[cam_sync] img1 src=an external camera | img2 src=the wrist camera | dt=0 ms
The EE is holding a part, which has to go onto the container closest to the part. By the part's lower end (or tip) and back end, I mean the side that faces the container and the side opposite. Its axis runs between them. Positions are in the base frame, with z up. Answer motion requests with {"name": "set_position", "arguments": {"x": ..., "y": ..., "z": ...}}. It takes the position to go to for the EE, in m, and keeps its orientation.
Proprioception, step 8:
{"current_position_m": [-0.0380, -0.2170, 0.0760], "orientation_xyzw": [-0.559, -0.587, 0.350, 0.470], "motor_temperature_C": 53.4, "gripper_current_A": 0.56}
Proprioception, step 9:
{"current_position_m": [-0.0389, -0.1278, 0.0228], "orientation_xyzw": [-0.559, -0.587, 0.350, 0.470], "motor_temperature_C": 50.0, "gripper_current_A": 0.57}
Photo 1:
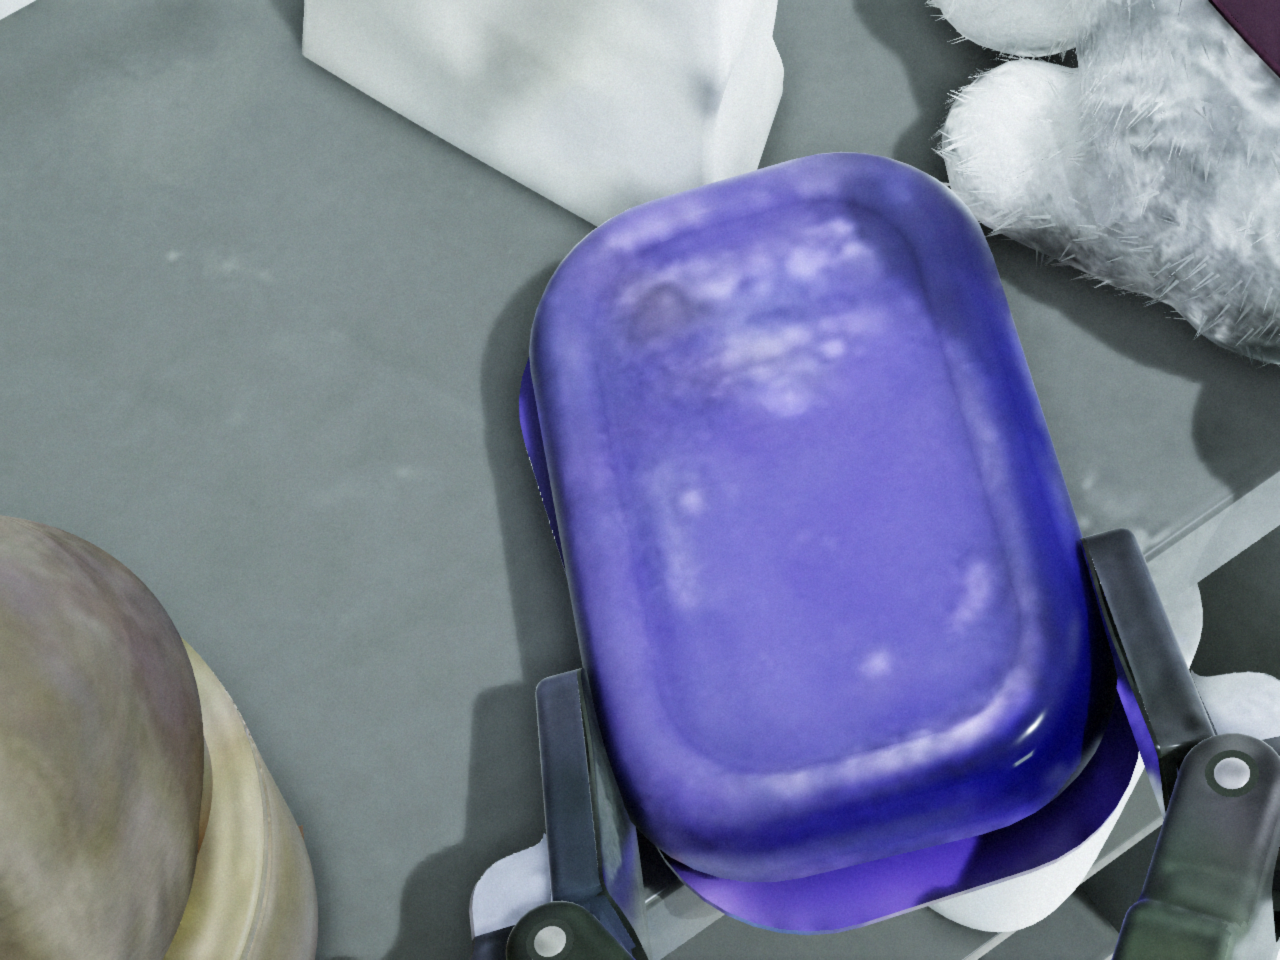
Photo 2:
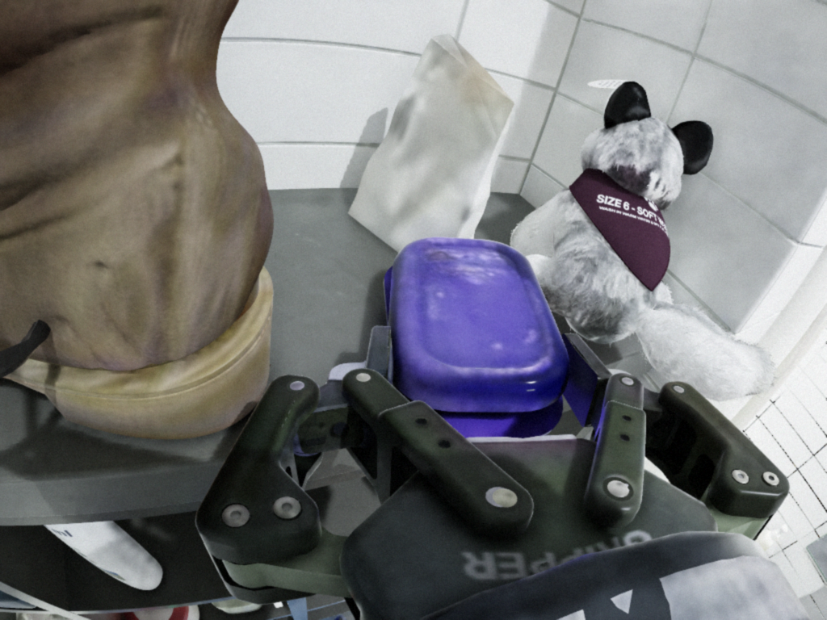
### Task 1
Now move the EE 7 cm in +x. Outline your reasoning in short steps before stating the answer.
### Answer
Now at [-0.0389, -0.1278, 0.0228]
Move by [0.0700, 0.0000, 0.0000]
x: -0.0389 + 0.0700 = 0.0311
y: -0.1278 + 0.0000 = -0.1278
z: 0.0228 + 0.0000 = 0.0228
Final answer: {"name": "set_position", "arguments": {"x": 0.0311, "y": -0.1278, "z": 0.0228}}
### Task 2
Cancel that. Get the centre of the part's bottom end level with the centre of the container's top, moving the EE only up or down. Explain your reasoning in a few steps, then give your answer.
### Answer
Now at [-0.0389, -0.1278, 0.0228]
Move by [0.0000, 0.0000, -0.0077]
x: -0.0389 + 0.0000 = -0.0389
y: -0.1278 + 0.0000 = -0.1278
z: 0.0228 - 0.0077 = 0.0151
Final answer: {"name": "set_position", "arguments": {"x": -0.0389, "y": -0.1278, "z": 0.0151}}
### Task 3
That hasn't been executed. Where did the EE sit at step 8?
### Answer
[-0.0380, -0.2170, 0.0760]
